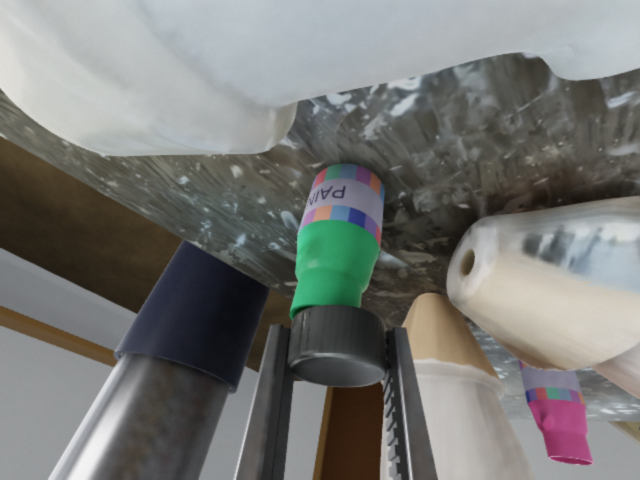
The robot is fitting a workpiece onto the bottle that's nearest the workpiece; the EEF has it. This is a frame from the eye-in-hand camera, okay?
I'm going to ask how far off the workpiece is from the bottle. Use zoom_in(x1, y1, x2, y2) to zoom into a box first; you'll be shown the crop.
zoom_in(230, 190, 420, 380)
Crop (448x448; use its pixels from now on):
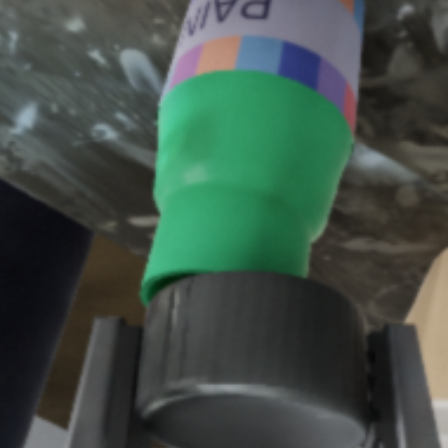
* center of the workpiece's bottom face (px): (255, 322)
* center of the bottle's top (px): (219, 310)
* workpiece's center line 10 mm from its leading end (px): (252, 383)
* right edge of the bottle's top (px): (302, 326)
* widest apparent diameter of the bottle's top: 165 px
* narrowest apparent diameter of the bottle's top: 69 px
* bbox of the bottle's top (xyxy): [139, 269, 302, 344]
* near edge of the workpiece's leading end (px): (266, 270)
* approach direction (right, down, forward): [0.18, -0.76, 0.62]
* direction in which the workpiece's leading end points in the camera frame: [0.07, -0.76, 0.64]
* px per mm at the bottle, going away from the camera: 2.5
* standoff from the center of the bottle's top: 2.8 mm
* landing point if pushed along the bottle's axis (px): (257, 306)
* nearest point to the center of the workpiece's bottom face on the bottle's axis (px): (216, 325)
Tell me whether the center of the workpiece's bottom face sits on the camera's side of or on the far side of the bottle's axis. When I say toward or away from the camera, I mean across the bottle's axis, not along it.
camera's side
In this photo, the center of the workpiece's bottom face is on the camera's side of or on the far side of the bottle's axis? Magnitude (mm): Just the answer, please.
4.4 mm to the camera's side
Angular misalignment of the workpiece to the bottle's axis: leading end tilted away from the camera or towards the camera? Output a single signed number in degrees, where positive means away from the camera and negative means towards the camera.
+1
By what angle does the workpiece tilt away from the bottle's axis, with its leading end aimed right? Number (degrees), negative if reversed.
-6
